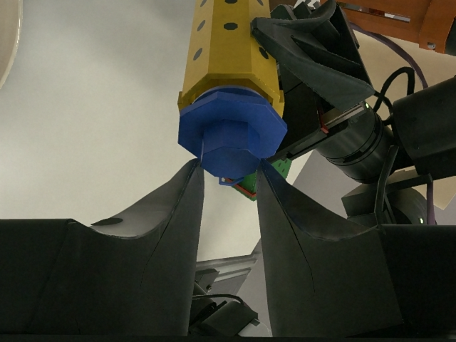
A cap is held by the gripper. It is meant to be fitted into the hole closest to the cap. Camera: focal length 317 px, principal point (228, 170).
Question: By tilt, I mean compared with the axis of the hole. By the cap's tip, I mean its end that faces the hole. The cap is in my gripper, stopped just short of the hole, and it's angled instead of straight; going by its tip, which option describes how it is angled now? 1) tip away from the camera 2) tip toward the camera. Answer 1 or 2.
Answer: 2
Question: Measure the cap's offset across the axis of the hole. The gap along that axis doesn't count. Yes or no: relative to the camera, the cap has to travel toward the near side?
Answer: No
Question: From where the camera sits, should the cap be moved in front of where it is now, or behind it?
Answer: behind
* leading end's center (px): (231, 112)
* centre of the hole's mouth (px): (230, 112)
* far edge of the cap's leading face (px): (230, 135)
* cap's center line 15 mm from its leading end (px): (230, 137)
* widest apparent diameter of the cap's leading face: 77 px
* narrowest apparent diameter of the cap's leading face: 52 px
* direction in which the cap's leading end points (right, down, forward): [0.02, -0.86, 0.52]
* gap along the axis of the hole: 5.0 mm
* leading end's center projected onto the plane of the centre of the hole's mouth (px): (231, 104)
